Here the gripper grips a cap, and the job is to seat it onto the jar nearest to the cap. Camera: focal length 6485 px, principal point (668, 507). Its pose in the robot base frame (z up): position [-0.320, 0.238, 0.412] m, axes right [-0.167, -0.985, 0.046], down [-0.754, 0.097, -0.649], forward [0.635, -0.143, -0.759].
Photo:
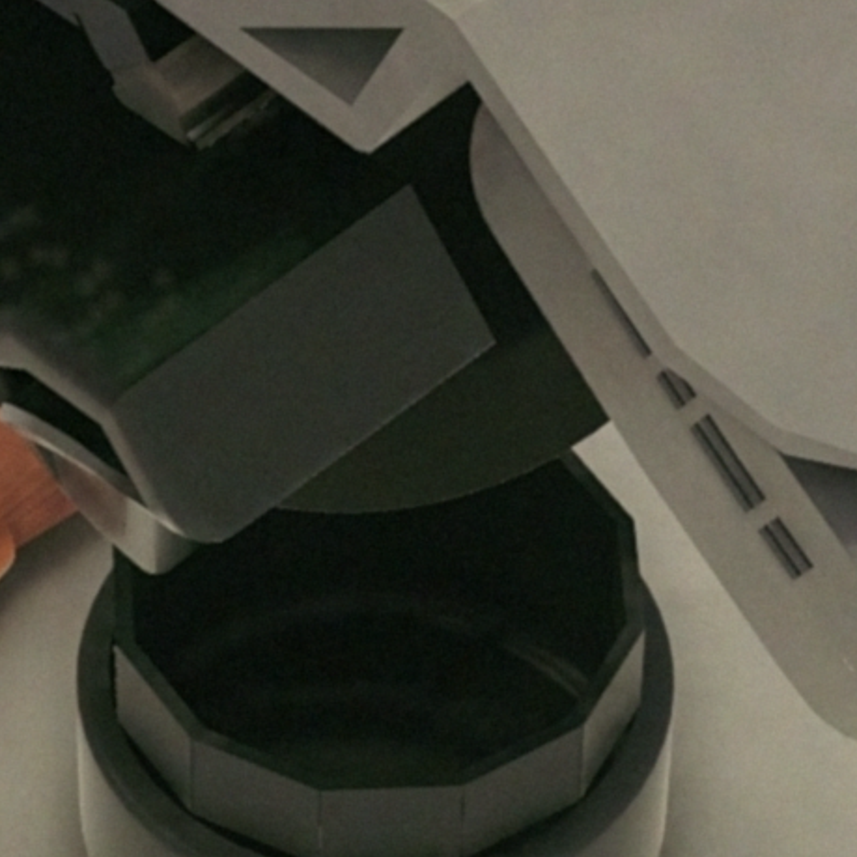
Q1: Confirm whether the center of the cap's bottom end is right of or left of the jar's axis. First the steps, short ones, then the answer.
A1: Lower end at (415, 266), jar at (376, 580)
Gap along the axis ≈ 33.5 mm
Pushed straight on, it lands at (408, 561)
Its miss has a component of 31.2 px right
Scale that way ≈ 13.04 px/mm
Offset = 31.2 / 13.04 = 2.4 mm
Answer: right

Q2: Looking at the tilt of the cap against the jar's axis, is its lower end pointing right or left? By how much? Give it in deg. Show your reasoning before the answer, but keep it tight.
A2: Lower end at (415, 266)
10 mm back along its center line: (380, 173)
If it were straight, that would be at (418, 171)
The difference has a component of 37.5 px left
At about 13.95 px/mm, that's 37.5 / 13.95 = 2.7 mm
Its top leans asin(2.7 / 10) = 16° that way, so its lower end points right
Answer: 16 degrees right

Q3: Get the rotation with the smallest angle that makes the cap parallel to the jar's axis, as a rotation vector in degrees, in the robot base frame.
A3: [15, -3, 0]

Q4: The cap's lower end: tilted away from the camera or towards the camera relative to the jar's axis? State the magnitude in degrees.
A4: 0 degrees

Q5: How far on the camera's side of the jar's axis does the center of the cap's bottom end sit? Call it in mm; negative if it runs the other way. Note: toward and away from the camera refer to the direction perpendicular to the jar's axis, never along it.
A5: -2.0

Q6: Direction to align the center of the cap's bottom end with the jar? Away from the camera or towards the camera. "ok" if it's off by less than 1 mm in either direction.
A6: towards

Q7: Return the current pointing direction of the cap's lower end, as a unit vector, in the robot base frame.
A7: [-0.05, -0.26, -0.96]

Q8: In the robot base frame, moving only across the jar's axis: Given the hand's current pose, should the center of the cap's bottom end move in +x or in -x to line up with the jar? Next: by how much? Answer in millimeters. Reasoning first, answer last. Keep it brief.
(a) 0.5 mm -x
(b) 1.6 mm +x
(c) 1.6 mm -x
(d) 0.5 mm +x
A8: Move right ≈ -2.4 mm, along [-0.16, -0.99, 0.00]
Move away from the camera ≈ -2.0 mm, along [0.99, -0.16, 0.00]
x: -2.4 × -0.16 + -2.0 × 0.99 = -1.6 mm
Answer: c
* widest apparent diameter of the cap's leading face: 649 px
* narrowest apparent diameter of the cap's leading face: 456 px
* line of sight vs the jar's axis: 40 degrees
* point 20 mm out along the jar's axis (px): (380, 408)
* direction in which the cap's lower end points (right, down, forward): [0.22, 0.64, 0.74]
